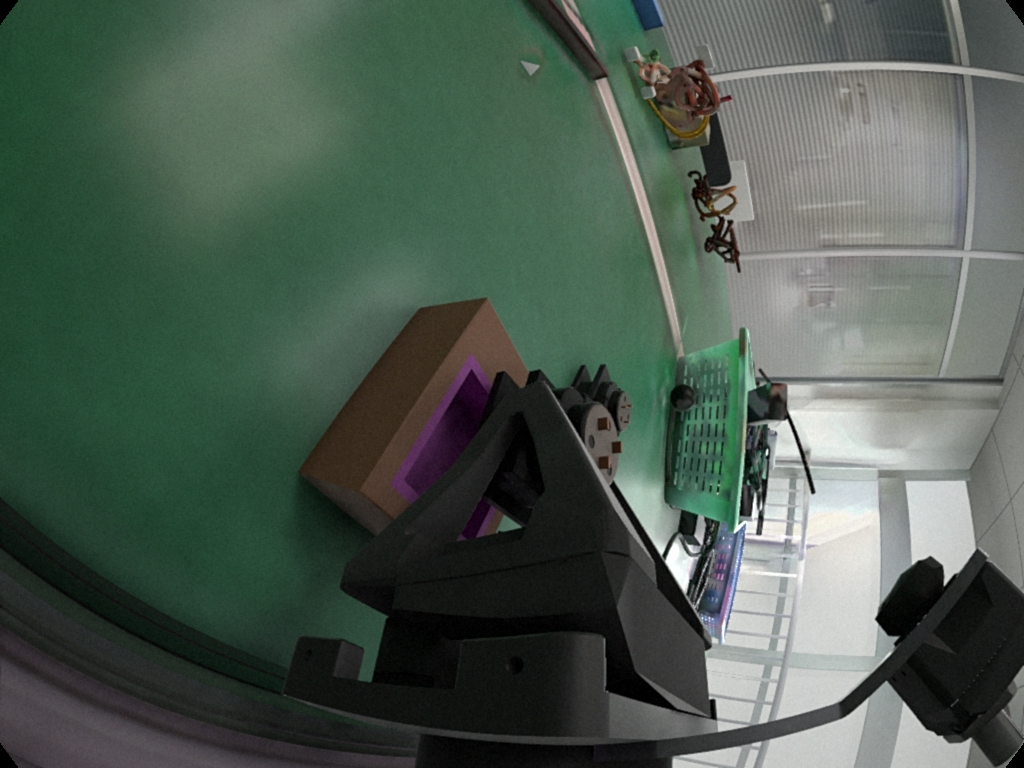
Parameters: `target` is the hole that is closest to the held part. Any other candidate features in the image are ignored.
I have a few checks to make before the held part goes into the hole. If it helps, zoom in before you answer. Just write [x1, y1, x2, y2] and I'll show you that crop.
[320, 300, 680, 660]
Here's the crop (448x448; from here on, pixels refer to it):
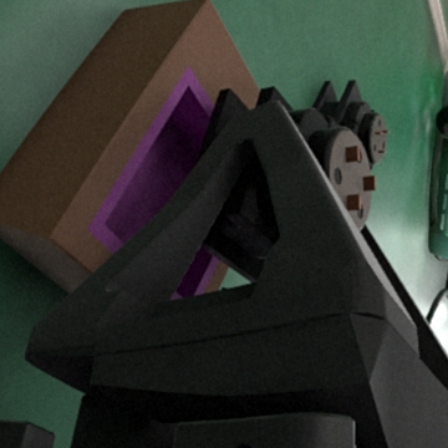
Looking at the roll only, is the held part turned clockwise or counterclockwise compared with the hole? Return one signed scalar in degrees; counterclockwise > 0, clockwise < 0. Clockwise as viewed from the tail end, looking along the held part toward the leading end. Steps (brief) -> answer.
Across its leading end, its midline runs from (219, 261) to (256, 129)
Matched to the hole, that would run from (214, 257) to (260, 134)
So it's rolled about 6° counterclockwise
=> +6
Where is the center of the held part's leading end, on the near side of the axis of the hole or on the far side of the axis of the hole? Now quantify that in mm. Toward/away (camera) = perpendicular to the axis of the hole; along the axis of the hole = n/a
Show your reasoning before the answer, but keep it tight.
Leading end at (239, 191), hole at (188, 198)
Gap along the axis ≈ 9.4 mm
Pushed straight in, it lands at (213, 188)
Its miss has a component of 23.2 px to the far side
Scale that way ≈ 2.09 px/mm
Offset = 23.2 / 2.09 = 11.1 mm
=> far side, 11.1 mm
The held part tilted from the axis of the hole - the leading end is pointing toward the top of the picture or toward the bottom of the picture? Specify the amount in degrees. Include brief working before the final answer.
Leading end at (239, 191)
30 mm back along its center line: (332, 182)
If it were straight, that would be at (334, 201)
The difference has a component of 18.2 px toward the top of the picture
At about 3.84 px/mm, that's 18.2 / 3.84 = 4.7 mm
Its tail end leans asin(4.7 / 30) = 9° that way, so its leading end points toward the bottom of the picture
=> down, 9 degrees
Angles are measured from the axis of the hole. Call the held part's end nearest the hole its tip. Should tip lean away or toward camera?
toward
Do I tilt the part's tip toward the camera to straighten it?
Yes.
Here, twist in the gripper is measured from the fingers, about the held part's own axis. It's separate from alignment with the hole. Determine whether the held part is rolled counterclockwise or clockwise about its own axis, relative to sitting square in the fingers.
counterclockwise
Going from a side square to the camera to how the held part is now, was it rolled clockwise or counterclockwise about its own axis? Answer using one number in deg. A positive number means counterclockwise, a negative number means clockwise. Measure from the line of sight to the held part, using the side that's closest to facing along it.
-32
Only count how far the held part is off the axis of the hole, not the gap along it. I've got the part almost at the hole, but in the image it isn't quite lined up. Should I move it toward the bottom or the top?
bottom
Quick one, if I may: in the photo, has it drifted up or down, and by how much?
Up, 3.8 mm
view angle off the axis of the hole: 51 degrees
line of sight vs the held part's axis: 54 degrees
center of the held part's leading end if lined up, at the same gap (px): (215, 202)
